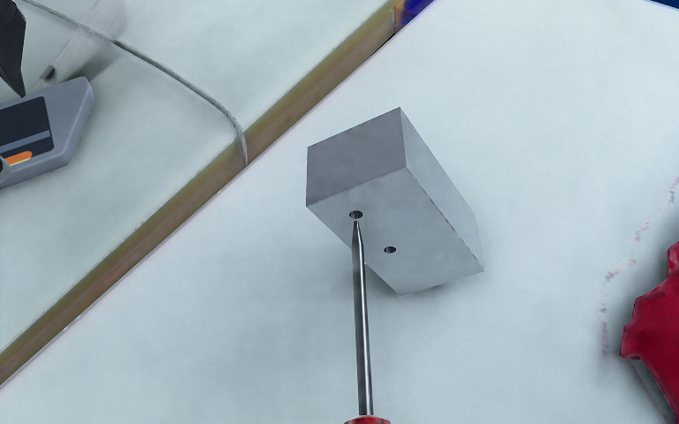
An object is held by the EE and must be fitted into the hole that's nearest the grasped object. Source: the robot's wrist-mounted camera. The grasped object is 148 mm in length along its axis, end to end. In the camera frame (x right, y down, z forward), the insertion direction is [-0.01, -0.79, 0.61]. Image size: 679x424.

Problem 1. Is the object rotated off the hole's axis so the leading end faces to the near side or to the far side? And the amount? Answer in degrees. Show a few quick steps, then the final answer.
If it were straight, the object would be seen about 53° from end-on
It's seen about 57° from end-on
Its rear end leans 57 - 53 = 4° to the far side, so its leading end points to the near side
Answer: Near side, 4 degrees

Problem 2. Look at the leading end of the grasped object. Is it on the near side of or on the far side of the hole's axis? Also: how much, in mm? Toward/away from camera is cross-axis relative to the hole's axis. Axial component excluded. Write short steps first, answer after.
Leading end at [356, 221], hole at [356, 214]
Gap along the axis ≈ 3.1 mm
Pushed straight in, it lands at [355, 215]
Its miss has a component of 0.9 px to the far side
Scale that way ≈ 1.54 px/mm
Offset = 0.9 / 1.54 = 0.6 mm
Answer: Far side, 0.6 mm

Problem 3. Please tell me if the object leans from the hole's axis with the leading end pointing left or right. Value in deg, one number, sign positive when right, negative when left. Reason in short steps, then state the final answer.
Leading end at [356, 221]
50 mm back along its center line: [362, 344]
If it were straight, that would be at [360, 341]
The difference has a component of 1.8 px right
At about 2.96 px/mm, that's 1.8 / 2.96 = 0.6 mm
Its rear end leans asin(0.6 / 50) = 1° that way, so its leading end points left
Answer: -1

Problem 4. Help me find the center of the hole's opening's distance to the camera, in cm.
23.1 cm
